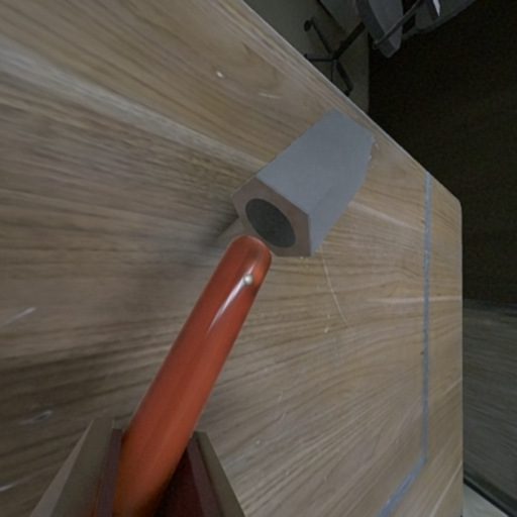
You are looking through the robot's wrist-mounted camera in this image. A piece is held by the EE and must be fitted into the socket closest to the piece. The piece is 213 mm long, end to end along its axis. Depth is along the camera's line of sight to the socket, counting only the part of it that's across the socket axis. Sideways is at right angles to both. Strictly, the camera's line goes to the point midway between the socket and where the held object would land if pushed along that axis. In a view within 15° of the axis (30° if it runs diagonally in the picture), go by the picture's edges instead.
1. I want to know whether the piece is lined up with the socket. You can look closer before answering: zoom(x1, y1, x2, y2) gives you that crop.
zoom(90, 70, 370, 350)
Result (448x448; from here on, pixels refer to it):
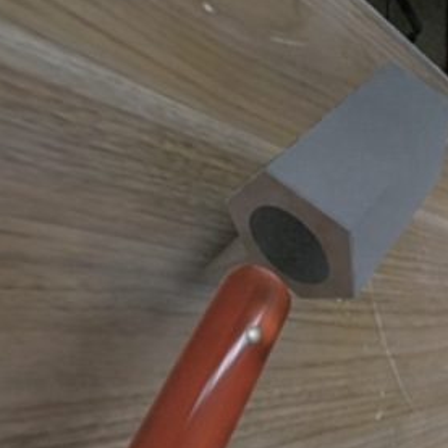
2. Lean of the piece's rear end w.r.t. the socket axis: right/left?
Right
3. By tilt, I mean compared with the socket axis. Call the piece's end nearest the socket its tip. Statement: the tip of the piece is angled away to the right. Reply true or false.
false
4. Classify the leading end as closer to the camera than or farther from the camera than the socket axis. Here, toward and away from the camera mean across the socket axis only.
Farther
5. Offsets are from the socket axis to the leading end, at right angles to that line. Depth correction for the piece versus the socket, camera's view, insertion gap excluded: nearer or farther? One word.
nearer
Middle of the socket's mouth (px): [287, 248]
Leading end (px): [267, 274]
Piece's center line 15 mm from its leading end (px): [234, 338]
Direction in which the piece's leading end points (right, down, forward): [0.40, -0.83, 0.38]
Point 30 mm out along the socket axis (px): [182, 362]
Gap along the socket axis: 6.2 mm
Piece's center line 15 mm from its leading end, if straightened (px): [218, 327]
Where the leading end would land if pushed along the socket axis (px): [284, 255]
